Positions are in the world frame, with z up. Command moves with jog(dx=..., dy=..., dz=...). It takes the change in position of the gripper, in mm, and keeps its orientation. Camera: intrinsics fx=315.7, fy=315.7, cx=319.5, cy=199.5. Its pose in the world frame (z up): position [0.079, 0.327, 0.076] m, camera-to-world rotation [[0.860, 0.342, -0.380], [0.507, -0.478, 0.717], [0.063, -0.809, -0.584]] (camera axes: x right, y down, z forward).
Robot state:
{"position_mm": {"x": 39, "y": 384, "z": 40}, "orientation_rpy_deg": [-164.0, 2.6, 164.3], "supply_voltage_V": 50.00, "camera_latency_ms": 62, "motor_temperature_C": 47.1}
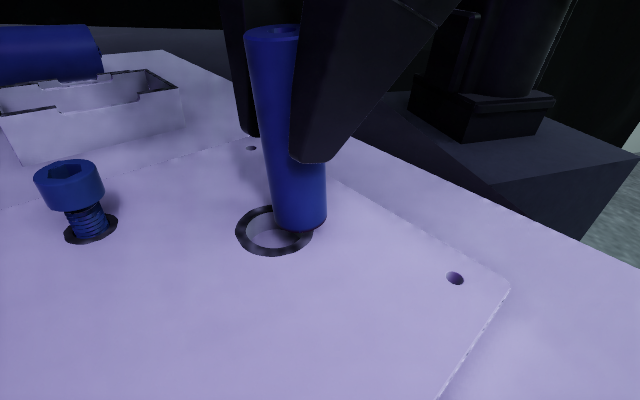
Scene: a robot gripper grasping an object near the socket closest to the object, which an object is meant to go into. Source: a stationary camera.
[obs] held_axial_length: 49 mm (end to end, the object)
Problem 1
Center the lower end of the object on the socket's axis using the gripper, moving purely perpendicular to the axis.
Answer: jog(dx=-4, dy=-7, dz=0)
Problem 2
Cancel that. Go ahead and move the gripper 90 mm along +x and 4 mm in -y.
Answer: jog(dx=90, dy=-4, dz=0)
